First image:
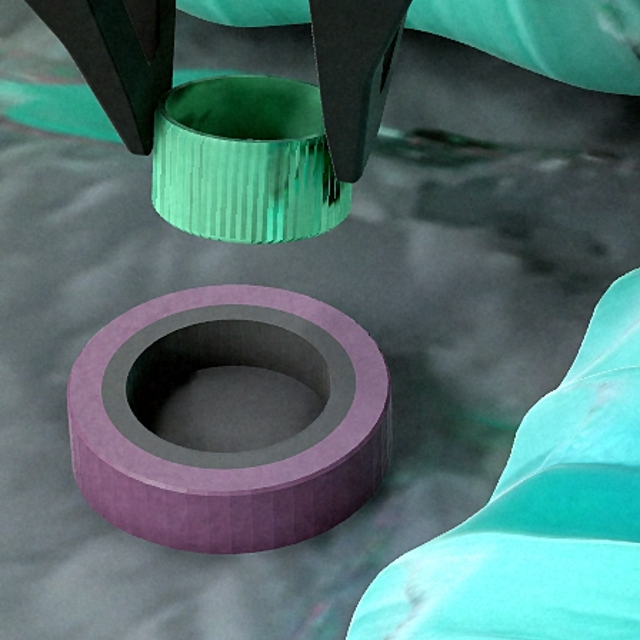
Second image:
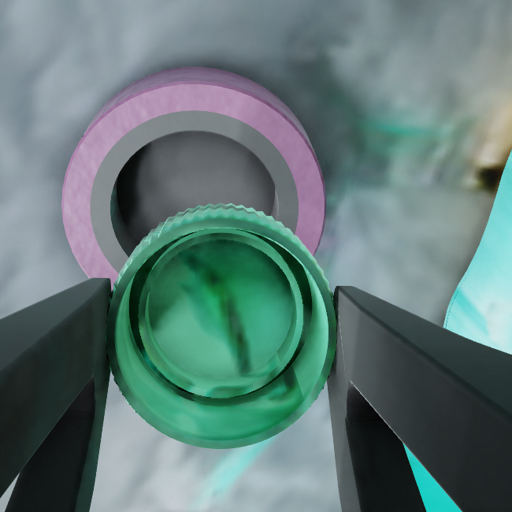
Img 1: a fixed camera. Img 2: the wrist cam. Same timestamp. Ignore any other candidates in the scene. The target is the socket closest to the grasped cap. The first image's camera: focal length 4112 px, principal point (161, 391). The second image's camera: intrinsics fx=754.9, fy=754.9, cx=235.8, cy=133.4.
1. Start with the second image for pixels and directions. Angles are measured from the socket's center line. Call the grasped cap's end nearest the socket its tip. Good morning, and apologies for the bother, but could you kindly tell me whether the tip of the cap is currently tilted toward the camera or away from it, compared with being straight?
Away

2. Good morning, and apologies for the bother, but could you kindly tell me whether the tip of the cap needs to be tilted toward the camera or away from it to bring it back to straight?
Toward

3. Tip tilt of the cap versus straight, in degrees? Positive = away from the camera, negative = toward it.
+16.3°

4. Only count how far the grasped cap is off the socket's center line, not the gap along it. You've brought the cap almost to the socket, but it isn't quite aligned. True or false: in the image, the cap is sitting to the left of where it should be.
False

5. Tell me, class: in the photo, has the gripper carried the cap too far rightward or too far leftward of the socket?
It has carried it too far rightward.

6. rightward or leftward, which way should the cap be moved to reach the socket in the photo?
leftward
